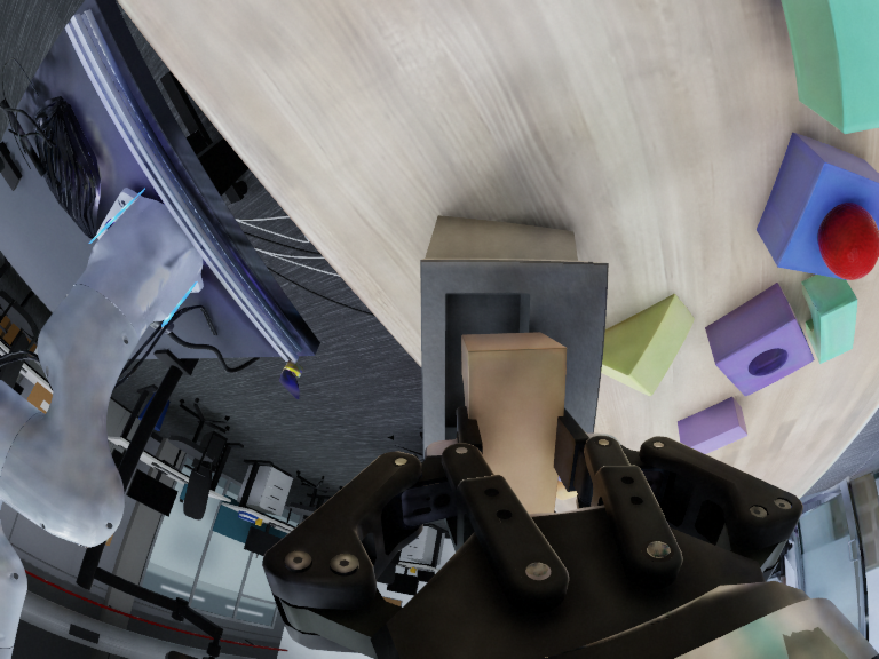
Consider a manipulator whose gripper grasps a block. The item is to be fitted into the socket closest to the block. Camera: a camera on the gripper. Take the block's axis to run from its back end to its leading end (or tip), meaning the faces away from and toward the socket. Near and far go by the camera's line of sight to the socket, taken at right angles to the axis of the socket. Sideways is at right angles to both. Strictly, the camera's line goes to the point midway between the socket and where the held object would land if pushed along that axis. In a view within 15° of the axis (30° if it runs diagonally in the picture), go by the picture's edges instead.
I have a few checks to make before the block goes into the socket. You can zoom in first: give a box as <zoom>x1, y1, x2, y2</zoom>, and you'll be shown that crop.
<zoom>330, 260, 660, 590</zoom>
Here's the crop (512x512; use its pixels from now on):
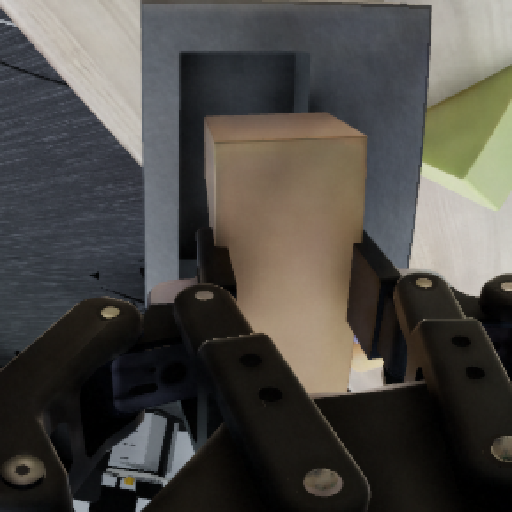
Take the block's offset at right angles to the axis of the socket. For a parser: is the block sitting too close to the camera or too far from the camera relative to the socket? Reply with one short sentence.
It is too far from the camera.
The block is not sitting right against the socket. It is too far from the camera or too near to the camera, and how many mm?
Too far from the camera, by 18 mm.
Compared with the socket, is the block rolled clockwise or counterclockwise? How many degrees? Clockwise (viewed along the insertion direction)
1° counterclockwise
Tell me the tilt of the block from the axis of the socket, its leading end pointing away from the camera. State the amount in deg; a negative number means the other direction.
2
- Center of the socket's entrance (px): (242, 177)
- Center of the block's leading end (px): (264, 233)
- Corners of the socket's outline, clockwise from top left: (178, 51), (310, 52), (297, 287), (178, 289)
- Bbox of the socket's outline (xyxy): [178, 51, 310, 289]
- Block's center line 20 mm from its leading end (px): (275, 257)
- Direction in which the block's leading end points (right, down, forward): [-0.01, -0.15, 0.99]
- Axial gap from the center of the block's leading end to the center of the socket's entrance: 4 mm
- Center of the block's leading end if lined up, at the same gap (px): (244, 182)
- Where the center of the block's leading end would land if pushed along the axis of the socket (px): (262, 227)
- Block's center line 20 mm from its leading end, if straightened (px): (274, 260)
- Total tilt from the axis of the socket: 3°
